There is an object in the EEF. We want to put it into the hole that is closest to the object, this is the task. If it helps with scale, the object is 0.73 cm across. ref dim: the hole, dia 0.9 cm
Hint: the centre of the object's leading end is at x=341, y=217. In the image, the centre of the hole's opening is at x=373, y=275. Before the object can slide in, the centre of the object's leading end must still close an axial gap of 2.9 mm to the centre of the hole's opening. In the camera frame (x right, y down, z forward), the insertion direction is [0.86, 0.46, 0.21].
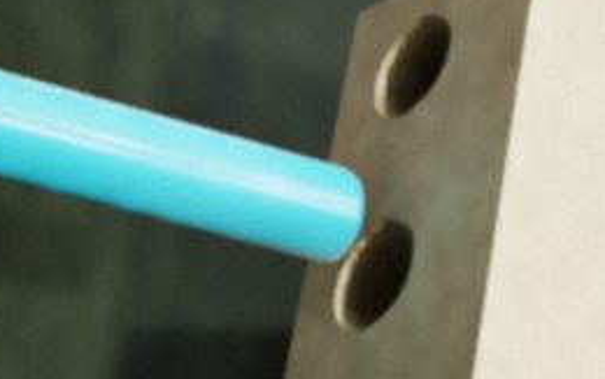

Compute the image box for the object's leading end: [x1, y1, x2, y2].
[313, 169, 371, 265]
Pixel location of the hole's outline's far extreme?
x=346, y=260
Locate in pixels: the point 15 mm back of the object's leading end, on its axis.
x=166, y=169
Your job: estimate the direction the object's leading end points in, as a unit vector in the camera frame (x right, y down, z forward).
[0.92, 0.27, 0.30]
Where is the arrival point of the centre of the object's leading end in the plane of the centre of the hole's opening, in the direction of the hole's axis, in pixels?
x=373, y=234
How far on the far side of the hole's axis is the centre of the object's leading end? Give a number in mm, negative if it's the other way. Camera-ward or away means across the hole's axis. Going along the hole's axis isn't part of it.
2.8
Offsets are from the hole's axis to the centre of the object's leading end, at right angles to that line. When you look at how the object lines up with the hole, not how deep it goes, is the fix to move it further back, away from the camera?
No
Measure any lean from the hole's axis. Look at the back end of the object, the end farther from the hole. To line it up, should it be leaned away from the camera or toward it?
Away
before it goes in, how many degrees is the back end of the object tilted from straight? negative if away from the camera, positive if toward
+5.2°
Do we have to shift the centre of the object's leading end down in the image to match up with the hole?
Yes
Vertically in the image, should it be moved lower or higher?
Lower
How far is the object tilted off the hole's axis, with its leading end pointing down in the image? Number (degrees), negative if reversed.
-11.3
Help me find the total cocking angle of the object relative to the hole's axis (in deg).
12.5
